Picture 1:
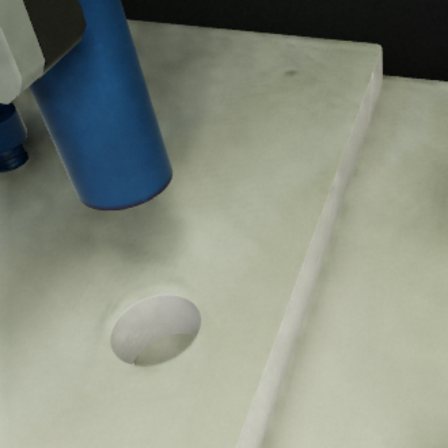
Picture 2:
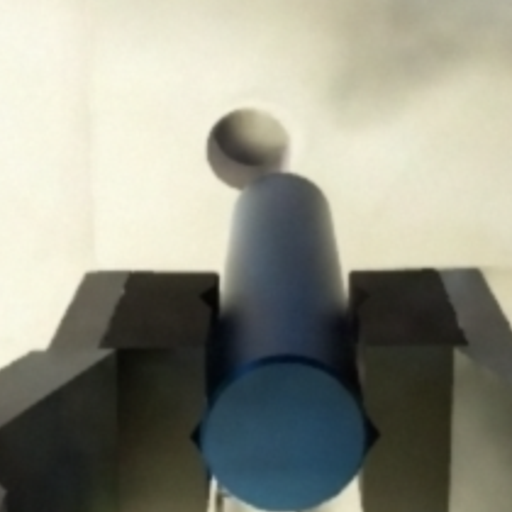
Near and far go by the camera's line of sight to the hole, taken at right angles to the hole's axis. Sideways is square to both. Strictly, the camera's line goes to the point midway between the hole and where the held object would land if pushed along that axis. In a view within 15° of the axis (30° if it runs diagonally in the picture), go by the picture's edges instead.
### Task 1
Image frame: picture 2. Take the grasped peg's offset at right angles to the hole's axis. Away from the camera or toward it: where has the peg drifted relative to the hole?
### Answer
Toward it
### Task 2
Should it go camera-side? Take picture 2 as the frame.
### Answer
No.
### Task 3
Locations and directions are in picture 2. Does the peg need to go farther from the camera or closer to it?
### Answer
Farther from the camera, by 1 mm.
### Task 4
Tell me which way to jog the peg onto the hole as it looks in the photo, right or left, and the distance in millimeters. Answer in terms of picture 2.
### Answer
Left, 7 millimeters
